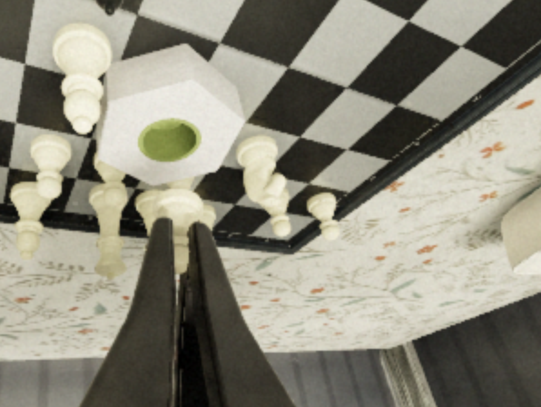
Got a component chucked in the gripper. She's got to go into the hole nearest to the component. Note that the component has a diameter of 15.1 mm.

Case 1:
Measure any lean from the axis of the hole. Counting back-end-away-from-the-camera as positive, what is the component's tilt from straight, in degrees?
-8 degrees
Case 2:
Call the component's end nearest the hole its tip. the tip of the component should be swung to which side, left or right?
left
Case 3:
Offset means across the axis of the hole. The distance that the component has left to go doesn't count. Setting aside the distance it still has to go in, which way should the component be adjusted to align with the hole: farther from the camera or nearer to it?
Farther
